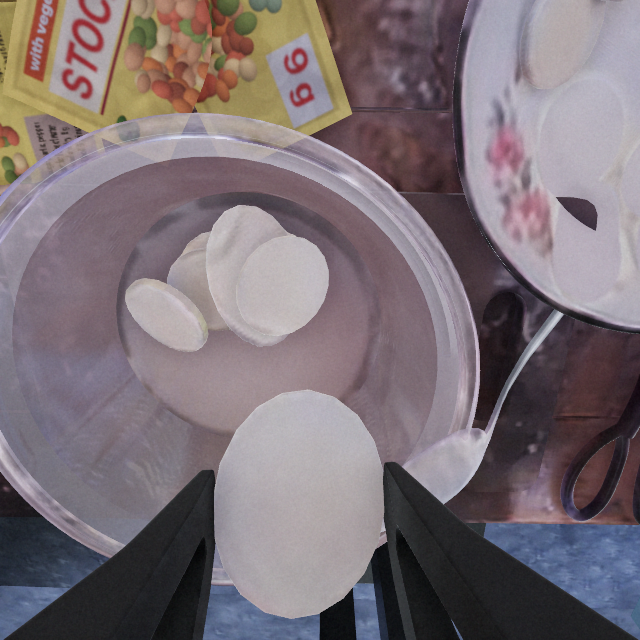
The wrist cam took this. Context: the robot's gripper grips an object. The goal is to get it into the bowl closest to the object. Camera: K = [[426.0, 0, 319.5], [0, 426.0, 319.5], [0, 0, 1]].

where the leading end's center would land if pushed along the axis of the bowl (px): [305, 407]
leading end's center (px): [299, 496]
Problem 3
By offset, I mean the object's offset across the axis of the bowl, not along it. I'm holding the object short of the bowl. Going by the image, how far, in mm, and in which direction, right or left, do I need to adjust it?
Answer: 29 mm, left
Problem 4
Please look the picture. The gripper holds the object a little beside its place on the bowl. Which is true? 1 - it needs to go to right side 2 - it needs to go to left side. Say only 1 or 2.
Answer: 2
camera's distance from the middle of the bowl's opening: 15.4 cm
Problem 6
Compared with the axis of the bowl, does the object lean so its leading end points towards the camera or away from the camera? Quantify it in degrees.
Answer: away, 27 degrees
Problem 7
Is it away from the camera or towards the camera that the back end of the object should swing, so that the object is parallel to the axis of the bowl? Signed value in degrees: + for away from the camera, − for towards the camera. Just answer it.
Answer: 27
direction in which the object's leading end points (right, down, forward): [-0.12, 0.09, 0.99]
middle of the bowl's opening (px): [219, 399]
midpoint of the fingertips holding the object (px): [300, 485]
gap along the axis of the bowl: 42 mm
